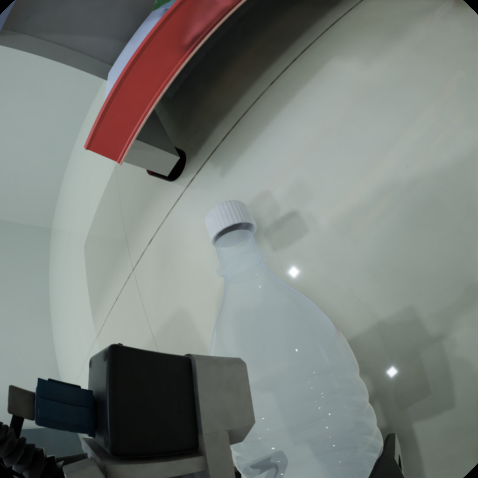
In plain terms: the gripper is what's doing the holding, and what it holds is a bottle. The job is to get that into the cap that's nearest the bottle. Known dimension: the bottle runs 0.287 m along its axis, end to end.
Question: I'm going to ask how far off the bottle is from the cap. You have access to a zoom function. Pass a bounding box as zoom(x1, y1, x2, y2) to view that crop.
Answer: zoom(110, 190, 340, 420)
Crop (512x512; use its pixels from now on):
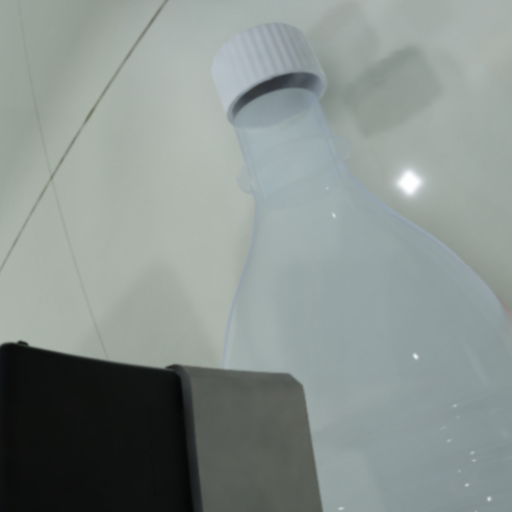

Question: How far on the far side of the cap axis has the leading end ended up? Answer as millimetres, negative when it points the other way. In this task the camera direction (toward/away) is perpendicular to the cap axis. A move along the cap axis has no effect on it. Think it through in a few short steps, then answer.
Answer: Leading end at (276, 113), cap at (278, 101)
Gap along the axis ≈ 1.9 mm
Pushed straight in, it lands at (274, 108)
Its miss has a component of 5.3 px further from the camera
Scale that way ≈ 1.56 px/mm
Offset = 5.3 / 1.56 = 3.4 mm
=> +3.4

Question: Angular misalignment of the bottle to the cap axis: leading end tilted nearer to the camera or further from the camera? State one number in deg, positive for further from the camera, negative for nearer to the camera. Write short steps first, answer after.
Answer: If it were straight, the bottle would be seen about 65° from end-on
It's seen about 62° from end-on
Its back end leans 65 - 62 = 3° nearer to the camera, so its leading end points further from the camera
=> +3

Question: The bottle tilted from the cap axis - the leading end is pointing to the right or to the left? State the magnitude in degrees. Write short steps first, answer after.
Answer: Leading end at (276, 113)
50 mm back along its center line: (335, 280)
If it were straight, that would be at (343, 278)
The difference has a component of 8.4 px to the left
At about 3.99 px/mm, that's 8.4 / 3.99 = 2.1 mm
Its back end leans asin(2.1 / 50) = 2° that way, so its leading end points to the right
=> Right, 2°
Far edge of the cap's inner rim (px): (285, 119)
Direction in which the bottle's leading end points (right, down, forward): [-0.30, -0.83, 0.48]
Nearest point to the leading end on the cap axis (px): (280, 106)
